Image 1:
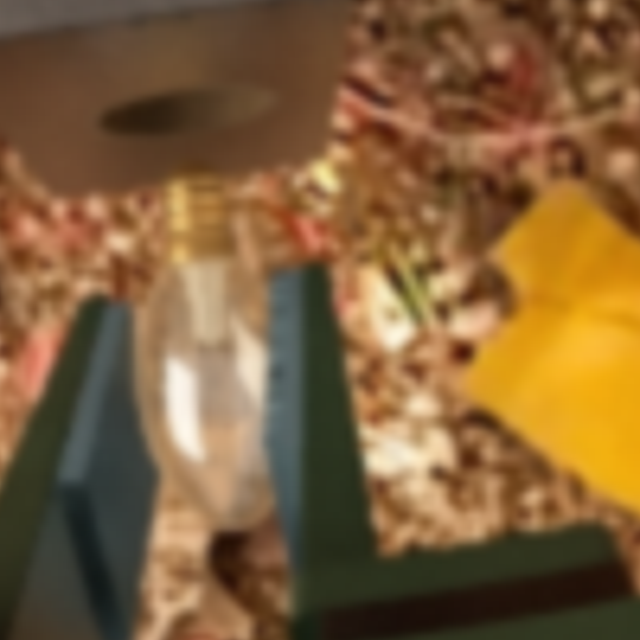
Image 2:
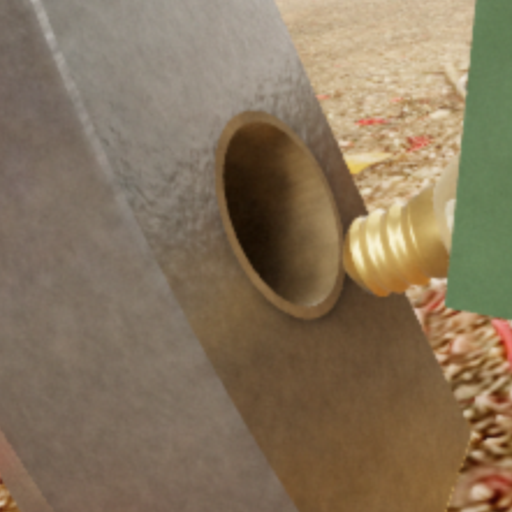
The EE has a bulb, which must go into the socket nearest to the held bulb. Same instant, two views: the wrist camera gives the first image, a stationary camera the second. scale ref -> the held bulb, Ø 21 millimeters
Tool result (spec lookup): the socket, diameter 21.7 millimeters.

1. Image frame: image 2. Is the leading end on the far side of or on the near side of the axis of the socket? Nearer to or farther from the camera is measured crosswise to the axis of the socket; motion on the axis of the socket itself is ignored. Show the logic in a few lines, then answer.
Image 2: leading end at (350, 264), socket at (286, 212)
Image 1: leading end at (189, 163), socket at (183, 113)
Let g be the gap along the axis, d the offset away from image 2's camera, and s the offset downward in image 2
s ≈ 7.8 mm
In image 2 it looks 4.6 mm out along the axis: 0.86 g + 0.51 d - 0.03 s = 4.6
In image 1 it looks -0.2 mm across the axis (right is positive): 0.98 d - 0.18 s = -0.2
Solving: g = 4.9 mm, d = 1.2 mm
=> far side
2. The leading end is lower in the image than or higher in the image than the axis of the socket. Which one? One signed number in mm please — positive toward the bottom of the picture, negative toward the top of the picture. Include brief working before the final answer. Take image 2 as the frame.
Leading end at (350, 264), socket at (286, 212)
Gap along the axis ≈ 4.8 mm
Pushed straight in, it lands at (315, 275)
Its miss has a component of 69.8 px toward the bottom of the picture
Scale that way ≈ 8.9 px/mm
Offset = 69.8 / 8.9 = 7.8 mm
=> 7.8
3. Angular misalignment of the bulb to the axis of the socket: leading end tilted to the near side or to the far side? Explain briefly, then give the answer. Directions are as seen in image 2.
If it were straight, the bulb would be seen about 62° from end-on
It's seen about 61° from end-on
Its back end leans 62 - 61 = 1° to the near side, so its leading end points to the far side
=> far side
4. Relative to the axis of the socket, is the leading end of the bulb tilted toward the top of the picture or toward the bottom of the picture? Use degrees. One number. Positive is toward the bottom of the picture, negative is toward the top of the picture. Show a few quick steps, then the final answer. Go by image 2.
Leading end at (350, 264)
10 mm back along its center line: (429, 237)
If it were straight, that would be at (430, 237)
The difference has a component of 0.8 px toward the top of the picture
At about 9.5 px/mm, that's 0.8 / 9.5 = 0.1 mm
Its back end leans asin(0.1 / 10) = 1° that way, so its leading end points toward the bottom of the picture
=> 1
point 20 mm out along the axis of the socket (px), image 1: (206, 269)
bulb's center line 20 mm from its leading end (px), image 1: (207, 315)
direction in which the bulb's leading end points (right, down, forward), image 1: [-0.13, -0.93, 0.35]
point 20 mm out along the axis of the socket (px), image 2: (446, 151)
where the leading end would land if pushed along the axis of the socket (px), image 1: (184, 128)
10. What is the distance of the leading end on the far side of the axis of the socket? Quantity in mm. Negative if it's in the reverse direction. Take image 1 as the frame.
8.0
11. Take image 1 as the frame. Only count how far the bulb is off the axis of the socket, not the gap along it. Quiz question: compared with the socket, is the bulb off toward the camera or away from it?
Away from it
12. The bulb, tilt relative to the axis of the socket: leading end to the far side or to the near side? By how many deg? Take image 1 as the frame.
far side, 1°
